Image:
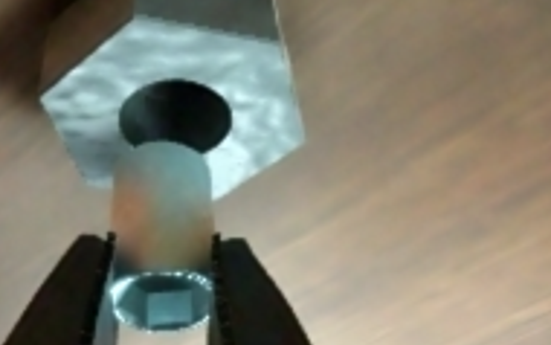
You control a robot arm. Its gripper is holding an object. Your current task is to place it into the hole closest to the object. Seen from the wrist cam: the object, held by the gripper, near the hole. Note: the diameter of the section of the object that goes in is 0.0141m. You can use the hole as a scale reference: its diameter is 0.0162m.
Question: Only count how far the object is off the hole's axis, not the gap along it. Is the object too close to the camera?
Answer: No.

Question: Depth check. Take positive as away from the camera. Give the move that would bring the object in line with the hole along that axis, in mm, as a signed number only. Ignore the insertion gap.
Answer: -5.7

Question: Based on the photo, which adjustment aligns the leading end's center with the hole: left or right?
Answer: right

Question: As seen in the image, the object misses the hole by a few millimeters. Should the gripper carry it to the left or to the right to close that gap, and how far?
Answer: To the right, 2.0 mm
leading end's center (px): [162, 173]
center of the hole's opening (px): [175, 121]
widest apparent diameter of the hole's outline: 114 px
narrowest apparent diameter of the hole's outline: 80 px
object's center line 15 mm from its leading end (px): [161, 262]
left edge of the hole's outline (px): [117, 122]
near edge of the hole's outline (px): [175, 78]
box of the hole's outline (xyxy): [118, 79, 232, 159]
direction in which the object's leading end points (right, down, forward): [0.00, -0.63, 0.78]
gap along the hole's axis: 4.7 mm
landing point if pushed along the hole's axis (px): [161, 148]
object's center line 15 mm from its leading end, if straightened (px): [162, 263]
